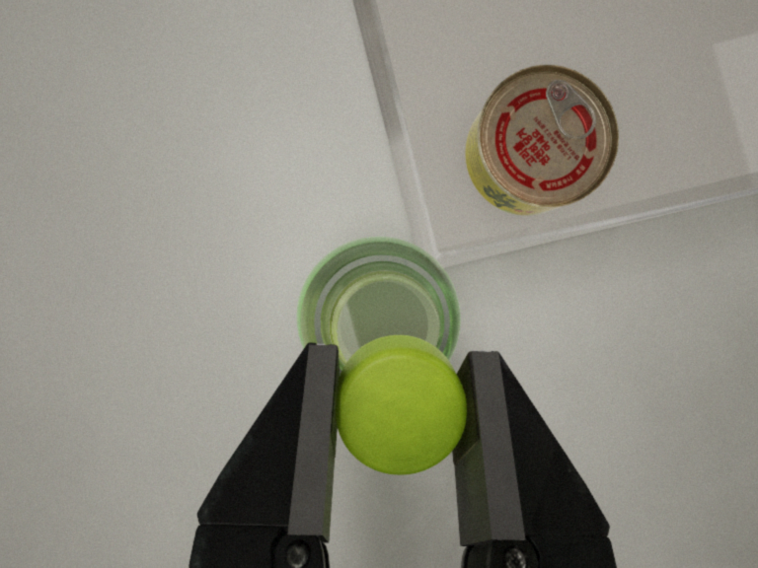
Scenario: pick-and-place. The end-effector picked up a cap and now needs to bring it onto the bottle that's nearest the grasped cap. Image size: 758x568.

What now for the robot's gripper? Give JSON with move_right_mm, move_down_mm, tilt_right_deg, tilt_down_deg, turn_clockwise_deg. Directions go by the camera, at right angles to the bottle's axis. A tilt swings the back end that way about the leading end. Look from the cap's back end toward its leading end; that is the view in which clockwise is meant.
{"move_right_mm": -2.2, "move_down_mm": -15.3, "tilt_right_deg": 0, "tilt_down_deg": -8, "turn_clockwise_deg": 0}
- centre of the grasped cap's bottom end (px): (397, 394)
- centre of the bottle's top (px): (388, 331)
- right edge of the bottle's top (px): (439, 331)
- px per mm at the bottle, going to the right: 4.0
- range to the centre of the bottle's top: 11.1 cm
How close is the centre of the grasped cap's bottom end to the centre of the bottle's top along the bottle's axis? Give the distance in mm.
Can't tell exactly when looking along the axis: about 0 to 7 mm. A look from the side would settle it.
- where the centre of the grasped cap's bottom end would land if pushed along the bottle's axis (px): (397, 392)
